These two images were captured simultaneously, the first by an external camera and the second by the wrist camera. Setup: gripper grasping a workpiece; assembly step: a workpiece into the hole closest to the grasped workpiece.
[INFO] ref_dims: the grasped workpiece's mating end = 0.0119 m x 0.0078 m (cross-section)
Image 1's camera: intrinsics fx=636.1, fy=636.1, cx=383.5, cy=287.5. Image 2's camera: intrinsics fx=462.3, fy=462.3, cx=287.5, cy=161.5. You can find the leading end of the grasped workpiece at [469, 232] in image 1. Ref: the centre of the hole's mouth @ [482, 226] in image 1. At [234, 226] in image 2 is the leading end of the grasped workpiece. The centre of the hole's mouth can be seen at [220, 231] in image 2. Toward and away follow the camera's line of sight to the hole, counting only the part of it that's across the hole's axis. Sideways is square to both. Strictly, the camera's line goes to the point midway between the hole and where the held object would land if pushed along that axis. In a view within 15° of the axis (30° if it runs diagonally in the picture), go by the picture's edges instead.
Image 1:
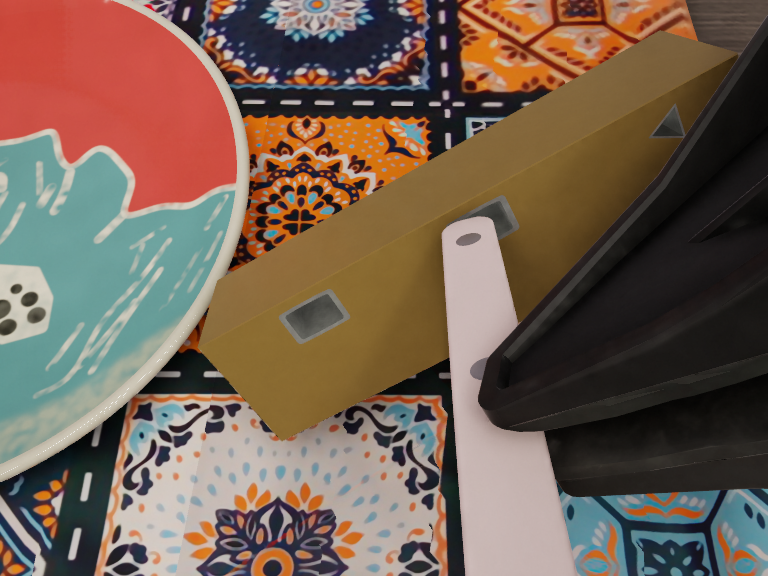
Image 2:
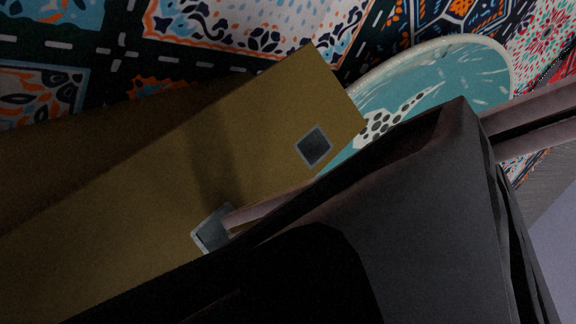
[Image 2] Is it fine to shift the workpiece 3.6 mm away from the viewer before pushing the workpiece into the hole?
Not yet. That move goes the wrong way. Swing the workpiece's tail end 8° toward the viewer, pivoting on its leading end. Turn it 12° anticlockwise, as seen from its tail end. Move the workpiece 3.6 mm toward the viewer. Then guide it straight in.
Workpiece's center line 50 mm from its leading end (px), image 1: [489, 362]
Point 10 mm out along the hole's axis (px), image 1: [492, 245]
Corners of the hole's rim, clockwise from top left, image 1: [451, 225], [499, 199], [514, 228], [466, 253]
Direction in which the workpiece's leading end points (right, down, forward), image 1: [0.05, -0.50, 0.87]
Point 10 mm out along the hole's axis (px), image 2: [238, 224]
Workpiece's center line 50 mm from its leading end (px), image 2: [386, 172]
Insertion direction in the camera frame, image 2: [-0.58, 0.29, 0.76]
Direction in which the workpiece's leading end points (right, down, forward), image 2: [-0.68, 0.31, 0.67]
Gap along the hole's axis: 1.8 mm
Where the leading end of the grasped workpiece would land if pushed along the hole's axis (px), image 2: [231, 227]
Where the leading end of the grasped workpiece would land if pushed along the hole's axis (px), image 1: [467, 229]
